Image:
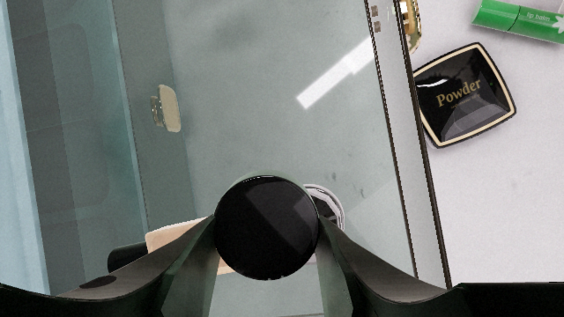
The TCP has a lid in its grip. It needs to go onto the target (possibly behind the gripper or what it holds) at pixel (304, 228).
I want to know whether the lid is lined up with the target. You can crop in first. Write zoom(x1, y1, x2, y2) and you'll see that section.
zoom(190, 100, 380, 290)
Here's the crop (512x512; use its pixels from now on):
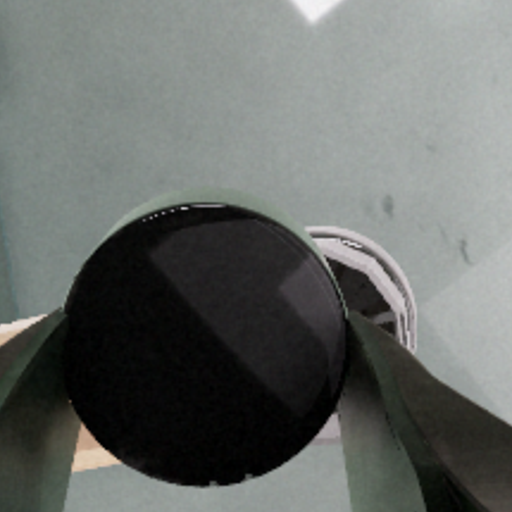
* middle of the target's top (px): (307, 346)
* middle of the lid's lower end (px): (208, 315)
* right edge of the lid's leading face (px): (338, 313)
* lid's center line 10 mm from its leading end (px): (206, 333)
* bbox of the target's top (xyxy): [211, 247, 408, 446]
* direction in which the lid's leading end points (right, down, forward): [-0.01, -0.10, 1.00]
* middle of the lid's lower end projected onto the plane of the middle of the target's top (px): (232, 296)
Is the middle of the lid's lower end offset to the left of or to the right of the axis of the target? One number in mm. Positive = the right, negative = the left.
-14.9
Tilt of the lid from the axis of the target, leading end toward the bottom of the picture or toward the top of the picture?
up
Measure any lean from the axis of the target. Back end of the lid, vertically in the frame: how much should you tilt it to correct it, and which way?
5°, up
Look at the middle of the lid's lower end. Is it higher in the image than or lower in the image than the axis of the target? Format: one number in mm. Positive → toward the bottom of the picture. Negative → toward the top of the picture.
-9.3
